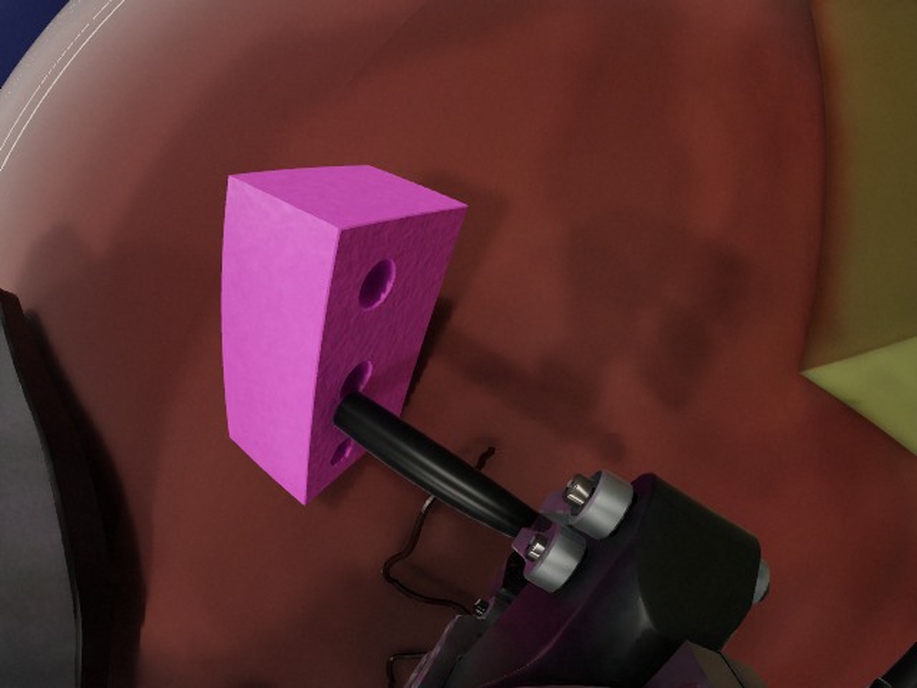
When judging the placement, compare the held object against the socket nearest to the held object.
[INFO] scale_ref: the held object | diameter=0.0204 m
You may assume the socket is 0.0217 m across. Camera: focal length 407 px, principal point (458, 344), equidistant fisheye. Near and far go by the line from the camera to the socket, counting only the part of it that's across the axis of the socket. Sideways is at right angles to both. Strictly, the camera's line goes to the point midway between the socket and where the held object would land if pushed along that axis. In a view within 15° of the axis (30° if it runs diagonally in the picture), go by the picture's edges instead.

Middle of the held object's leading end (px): (345, 407)
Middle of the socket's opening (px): (356, 382)
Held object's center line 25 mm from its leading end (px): (390, 438)
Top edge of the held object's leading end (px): (358, 389)
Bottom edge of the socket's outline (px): (342, 402)
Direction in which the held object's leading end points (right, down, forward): [-0.84, -0.50, 0.20]
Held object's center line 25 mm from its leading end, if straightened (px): (389, 438)
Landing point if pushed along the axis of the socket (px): (344, 406)
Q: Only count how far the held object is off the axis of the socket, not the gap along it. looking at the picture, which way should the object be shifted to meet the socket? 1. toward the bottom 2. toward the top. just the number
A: 2
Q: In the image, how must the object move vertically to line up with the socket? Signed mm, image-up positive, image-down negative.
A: +11.9 mm
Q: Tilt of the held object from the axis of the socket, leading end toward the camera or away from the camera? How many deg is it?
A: Toward, 3 degrees
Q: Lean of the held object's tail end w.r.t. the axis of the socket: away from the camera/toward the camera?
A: Away
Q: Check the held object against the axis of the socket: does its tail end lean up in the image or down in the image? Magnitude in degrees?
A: 0 degrees
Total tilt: 3 degrees
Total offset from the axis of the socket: 13.0 mm
